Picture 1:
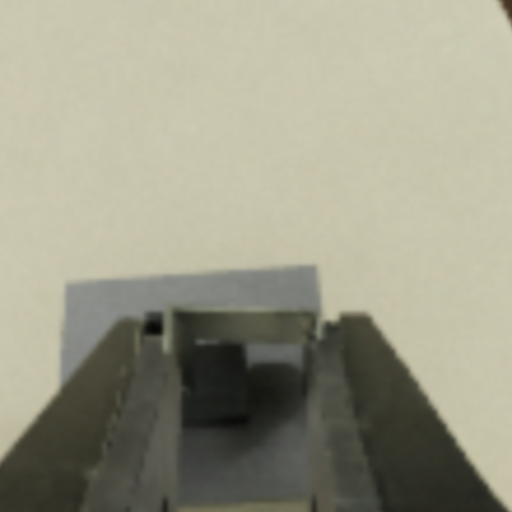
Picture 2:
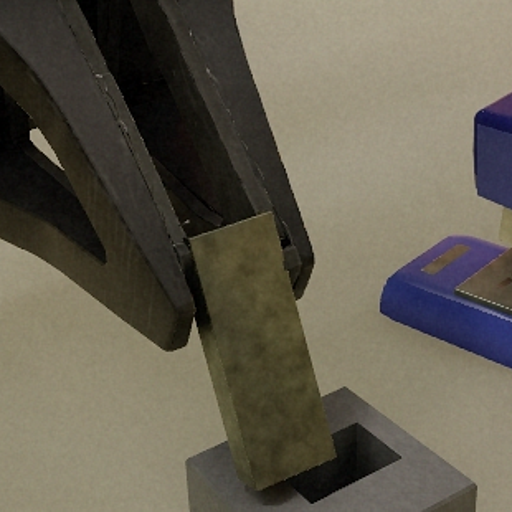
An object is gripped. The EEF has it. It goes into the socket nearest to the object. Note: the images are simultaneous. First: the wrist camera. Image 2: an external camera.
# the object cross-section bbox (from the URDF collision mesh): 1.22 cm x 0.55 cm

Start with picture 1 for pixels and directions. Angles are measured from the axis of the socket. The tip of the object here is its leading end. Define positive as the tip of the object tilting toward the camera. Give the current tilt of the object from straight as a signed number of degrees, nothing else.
-21
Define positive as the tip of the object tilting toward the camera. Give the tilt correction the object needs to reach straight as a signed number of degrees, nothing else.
21
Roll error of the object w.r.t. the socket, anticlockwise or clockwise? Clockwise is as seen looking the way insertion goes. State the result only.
clockwise
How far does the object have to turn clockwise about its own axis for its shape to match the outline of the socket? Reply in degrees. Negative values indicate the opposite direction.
-6
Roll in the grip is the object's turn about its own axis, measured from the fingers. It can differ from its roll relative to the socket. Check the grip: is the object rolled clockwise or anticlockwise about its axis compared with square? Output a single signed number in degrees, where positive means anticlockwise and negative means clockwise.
-1
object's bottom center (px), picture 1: [249, 366]
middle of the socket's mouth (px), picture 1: [172, 387]
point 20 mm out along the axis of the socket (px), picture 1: [153, 298]
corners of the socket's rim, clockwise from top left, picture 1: [100, 351], [244, 340], [249, 425], [96, 436]
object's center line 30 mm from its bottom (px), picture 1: [243, 347]
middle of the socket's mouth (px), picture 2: [335, 461]
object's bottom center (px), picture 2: [287, 468]
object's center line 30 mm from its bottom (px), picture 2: [229, 252]
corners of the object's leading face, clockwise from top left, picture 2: [238, 478], [315, 445], [337, 457], [257, 491]
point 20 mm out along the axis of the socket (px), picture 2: [334, 339]
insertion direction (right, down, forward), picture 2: [0.11, 0.91, 0.40]
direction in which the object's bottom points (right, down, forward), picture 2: [0.27, 0.96, 0.07]
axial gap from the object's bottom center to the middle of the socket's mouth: 3.2 mm
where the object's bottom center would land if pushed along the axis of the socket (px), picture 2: [288, 486]
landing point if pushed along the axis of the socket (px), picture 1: [250, 378]
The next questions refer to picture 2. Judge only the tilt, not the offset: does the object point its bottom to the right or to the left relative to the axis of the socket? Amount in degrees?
right, 13°
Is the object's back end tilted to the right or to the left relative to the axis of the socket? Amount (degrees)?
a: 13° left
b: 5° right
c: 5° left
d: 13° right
a
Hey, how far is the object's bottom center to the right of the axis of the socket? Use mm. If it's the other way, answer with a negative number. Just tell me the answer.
-6.3
